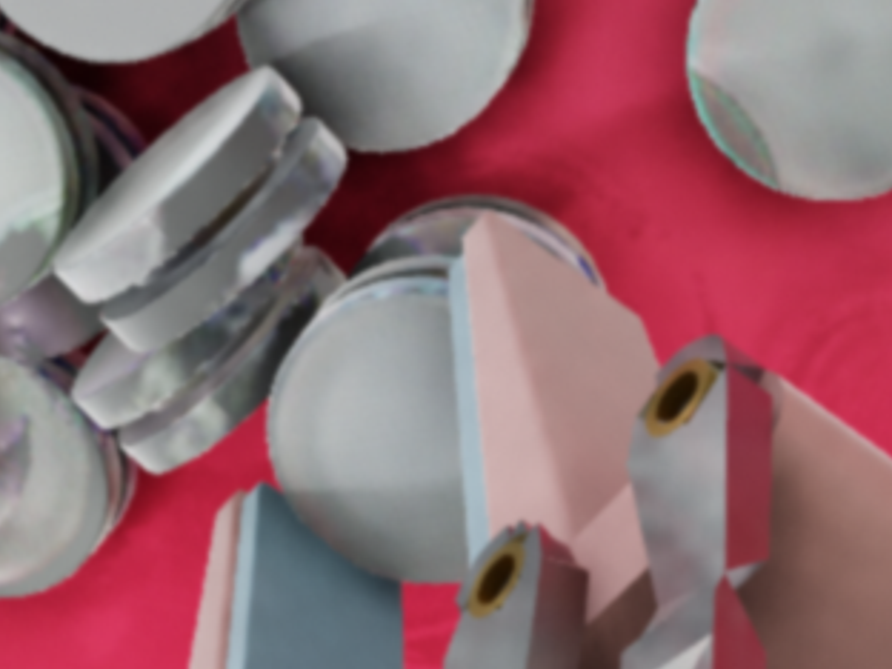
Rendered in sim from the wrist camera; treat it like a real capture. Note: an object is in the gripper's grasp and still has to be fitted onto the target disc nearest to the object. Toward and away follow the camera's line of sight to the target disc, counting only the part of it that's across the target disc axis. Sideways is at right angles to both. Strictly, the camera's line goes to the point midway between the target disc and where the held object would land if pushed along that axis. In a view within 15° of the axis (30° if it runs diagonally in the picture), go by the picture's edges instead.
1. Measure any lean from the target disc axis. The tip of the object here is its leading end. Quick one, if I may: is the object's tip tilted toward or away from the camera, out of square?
Toward
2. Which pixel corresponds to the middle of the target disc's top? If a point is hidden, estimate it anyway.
(464, 353)
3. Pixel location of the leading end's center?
(440, 398)
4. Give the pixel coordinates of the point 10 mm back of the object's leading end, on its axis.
(425, 432)
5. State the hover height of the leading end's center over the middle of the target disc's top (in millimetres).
18
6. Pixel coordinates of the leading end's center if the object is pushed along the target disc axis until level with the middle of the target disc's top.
(464, 351)
